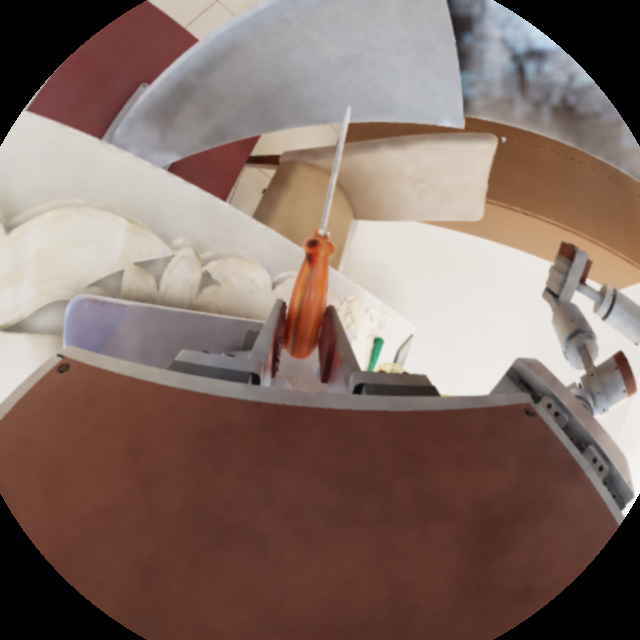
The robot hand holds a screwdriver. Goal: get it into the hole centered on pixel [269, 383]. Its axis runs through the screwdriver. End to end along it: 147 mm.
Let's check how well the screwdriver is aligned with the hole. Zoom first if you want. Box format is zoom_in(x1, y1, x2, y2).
zoom_in(180, 170, 420, 410)
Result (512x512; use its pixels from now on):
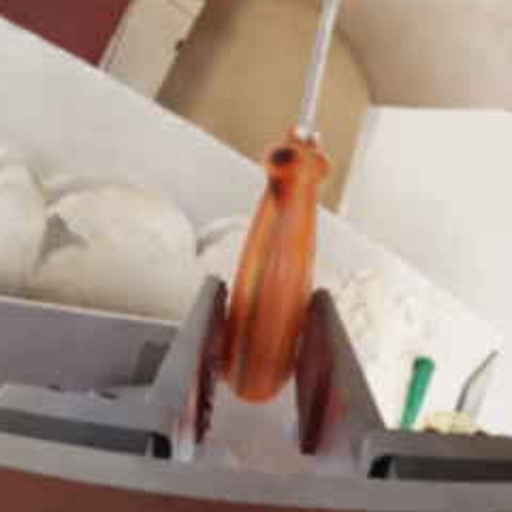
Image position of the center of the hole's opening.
(191, 455)
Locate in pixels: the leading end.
(251, 397)
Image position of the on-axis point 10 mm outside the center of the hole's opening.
(196, 422)
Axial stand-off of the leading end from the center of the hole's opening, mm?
16 mm
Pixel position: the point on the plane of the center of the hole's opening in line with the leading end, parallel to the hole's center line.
(242, 447)
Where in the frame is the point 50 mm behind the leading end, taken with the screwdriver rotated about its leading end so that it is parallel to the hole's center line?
(288, 210)
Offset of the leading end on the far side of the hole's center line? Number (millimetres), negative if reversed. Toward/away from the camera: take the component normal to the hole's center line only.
9
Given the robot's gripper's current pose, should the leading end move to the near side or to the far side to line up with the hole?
Near side
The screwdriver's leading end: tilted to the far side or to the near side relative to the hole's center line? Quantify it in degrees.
Near side, 0.6°
